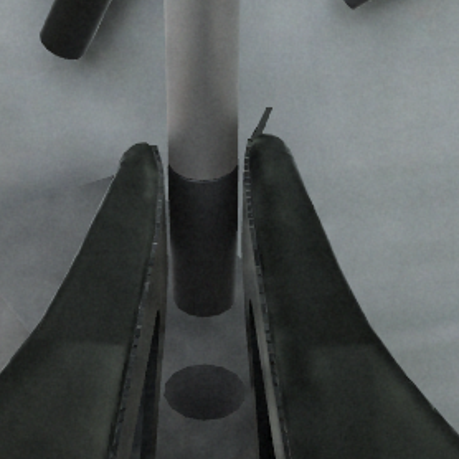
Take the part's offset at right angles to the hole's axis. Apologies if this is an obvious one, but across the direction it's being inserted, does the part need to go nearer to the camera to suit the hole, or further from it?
nearer
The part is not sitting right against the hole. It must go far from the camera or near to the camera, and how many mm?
Near to the camera, by 3.9 mm.
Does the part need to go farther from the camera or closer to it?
Closer to the camera, by 3.9 mm.
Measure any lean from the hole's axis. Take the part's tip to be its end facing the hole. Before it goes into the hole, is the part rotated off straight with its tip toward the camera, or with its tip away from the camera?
It's rotated with its tip away from the camera.
